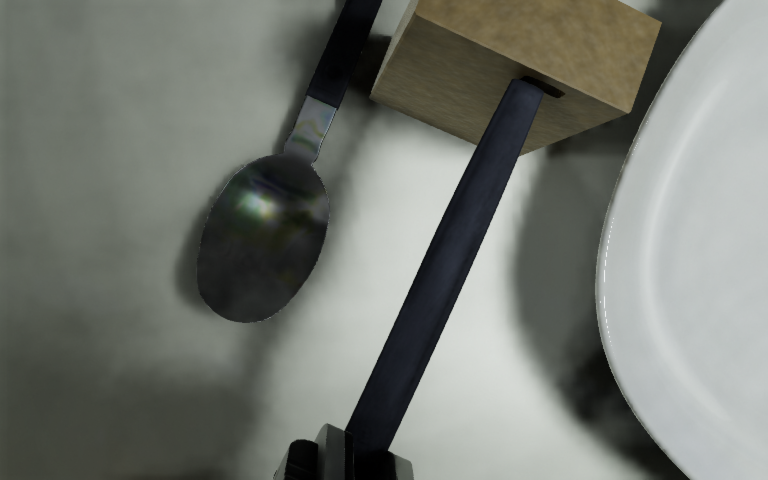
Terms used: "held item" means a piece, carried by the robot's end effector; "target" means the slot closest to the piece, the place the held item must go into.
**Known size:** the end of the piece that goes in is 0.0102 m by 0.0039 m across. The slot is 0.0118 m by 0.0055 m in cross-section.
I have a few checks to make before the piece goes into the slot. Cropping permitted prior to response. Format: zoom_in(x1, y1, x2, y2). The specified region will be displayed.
zoom_in(440, 20, 640, 220)
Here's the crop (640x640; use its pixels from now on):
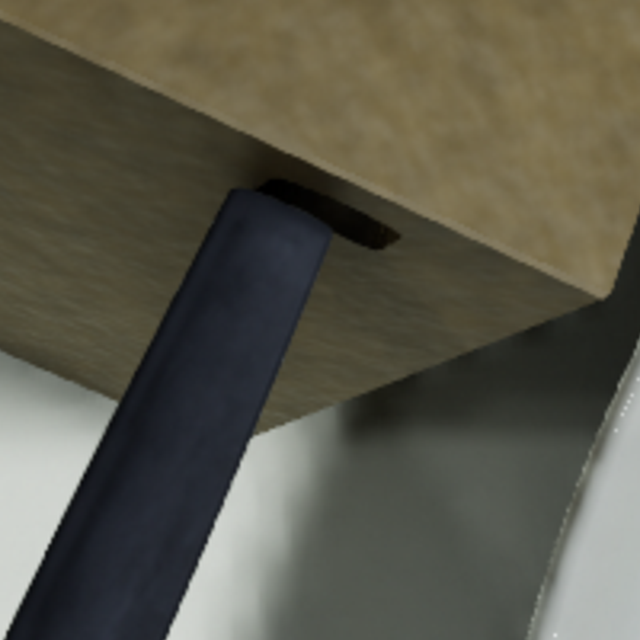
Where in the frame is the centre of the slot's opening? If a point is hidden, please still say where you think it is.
(328,213)
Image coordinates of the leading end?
(284,205)
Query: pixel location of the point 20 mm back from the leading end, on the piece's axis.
(181,428)
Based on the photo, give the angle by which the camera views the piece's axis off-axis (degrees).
67
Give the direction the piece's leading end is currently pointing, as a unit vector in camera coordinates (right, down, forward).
[0.42, -0.90, 0.06]
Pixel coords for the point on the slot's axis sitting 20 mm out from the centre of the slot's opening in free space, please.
(244,443)
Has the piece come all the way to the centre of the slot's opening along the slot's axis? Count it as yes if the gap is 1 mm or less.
Yes
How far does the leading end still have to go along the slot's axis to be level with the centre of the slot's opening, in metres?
0.0006 m
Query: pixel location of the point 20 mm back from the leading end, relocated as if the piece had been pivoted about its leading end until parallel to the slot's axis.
(199,434)
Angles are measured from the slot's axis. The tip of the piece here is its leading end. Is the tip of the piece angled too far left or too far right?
Too far right
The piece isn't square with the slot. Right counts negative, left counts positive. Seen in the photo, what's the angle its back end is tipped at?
4°
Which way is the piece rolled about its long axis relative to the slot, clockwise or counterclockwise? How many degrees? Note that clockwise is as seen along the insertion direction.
12° counterclockwise
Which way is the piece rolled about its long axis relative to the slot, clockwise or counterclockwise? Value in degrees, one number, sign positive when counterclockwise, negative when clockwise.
+12
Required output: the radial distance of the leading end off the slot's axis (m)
0.0036
